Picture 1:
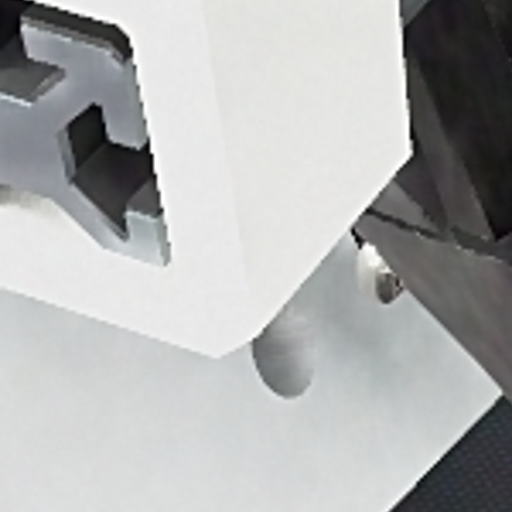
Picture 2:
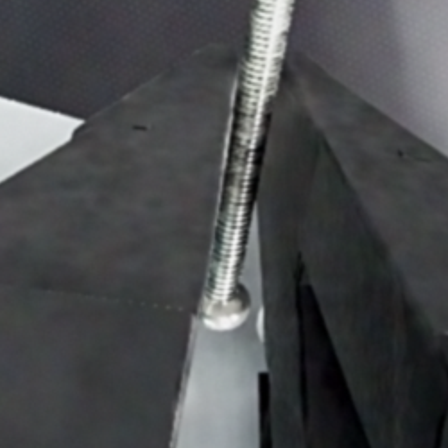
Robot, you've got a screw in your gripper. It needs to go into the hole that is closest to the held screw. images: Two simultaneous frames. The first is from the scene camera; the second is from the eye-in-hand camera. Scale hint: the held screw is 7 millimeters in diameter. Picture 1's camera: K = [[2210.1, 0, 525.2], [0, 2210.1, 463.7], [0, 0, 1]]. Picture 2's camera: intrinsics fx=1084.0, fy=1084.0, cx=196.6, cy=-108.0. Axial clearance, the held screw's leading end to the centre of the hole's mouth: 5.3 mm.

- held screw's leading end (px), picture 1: (368, 254)
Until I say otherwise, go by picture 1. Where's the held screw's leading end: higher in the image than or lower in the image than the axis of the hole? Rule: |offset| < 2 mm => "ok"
higher
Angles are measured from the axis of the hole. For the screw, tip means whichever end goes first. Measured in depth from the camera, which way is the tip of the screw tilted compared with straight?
Toward the camera
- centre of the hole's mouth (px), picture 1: (283, 347)
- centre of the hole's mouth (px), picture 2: (294, 325)
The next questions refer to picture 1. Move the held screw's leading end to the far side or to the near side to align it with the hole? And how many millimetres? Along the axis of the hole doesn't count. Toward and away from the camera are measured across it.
7 mm to the near side
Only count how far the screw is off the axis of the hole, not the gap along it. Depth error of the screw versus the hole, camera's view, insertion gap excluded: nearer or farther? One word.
farther
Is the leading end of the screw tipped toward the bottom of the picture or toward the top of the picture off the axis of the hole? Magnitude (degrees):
26° up
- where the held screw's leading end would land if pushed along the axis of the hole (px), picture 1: (317, 265)
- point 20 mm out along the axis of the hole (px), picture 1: (490, 307)
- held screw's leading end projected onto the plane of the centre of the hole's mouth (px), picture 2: (215, 334)
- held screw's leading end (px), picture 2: (215, 314)
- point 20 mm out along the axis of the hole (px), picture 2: (305, 241)
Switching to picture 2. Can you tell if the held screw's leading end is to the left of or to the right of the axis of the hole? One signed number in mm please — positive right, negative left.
-9
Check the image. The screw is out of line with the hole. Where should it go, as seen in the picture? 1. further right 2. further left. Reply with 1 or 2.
1
